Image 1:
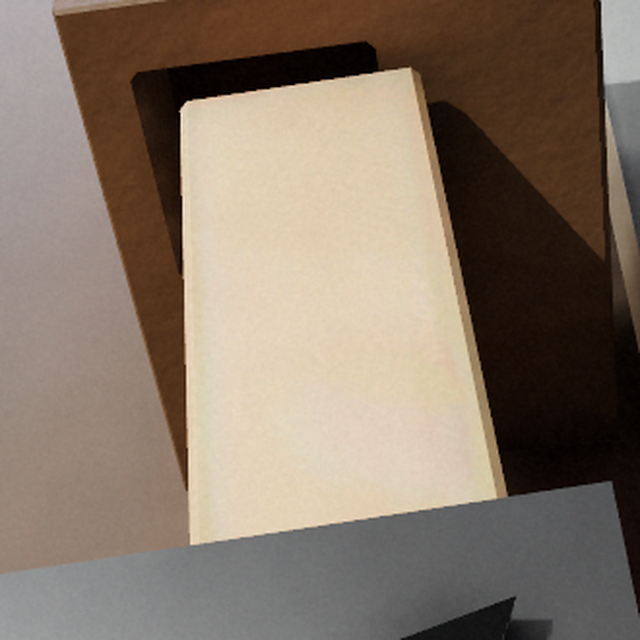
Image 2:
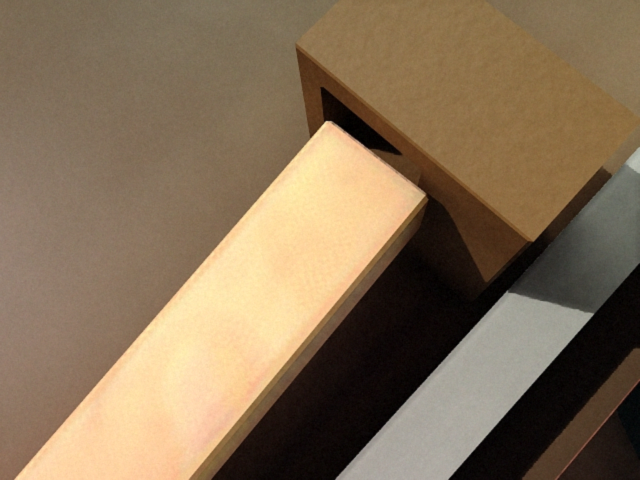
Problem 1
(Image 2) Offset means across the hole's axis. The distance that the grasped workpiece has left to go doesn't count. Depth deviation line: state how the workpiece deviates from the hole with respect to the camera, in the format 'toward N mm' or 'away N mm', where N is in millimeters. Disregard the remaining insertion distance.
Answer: away 0.8 mm

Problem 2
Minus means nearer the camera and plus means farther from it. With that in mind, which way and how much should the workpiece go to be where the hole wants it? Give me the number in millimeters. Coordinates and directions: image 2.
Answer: -0.8 mm

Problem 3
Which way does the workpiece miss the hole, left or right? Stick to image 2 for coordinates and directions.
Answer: right

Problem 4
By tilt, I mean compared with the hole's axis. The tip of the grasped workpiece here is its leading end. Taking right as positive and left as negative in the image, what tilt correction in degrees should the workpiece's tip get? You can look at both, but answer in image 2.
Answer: 4°

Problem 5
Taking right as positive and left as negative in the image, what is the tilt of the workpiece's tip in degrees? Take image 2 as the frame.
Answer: -4°

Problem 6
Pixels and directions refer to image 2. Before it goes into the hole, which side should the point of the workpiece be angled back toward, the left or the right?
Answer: It should be angled back toward the right.

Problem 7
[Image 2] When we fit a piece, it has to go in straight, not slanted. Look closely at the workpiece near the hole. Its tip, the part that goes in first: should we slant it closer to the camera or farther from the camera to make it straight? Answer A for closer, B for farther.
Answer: B

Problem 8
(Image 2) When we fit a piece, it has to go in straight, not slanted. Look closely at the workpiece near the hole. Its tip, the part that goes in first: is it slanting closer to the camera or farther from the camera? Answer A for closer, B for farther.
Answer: A

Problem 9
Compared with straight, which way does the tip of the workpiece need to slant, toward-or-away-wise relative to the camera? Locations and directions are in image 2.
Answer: Away from the camera
